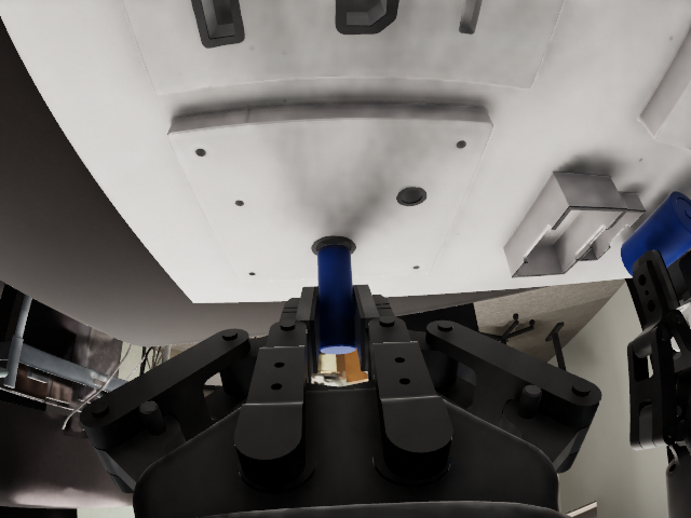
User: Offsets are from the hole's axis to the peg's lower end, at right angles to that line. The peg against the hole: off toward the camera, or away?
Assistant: away

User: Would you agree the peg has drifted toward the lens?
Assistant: No

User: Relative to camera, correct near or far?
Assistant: Near
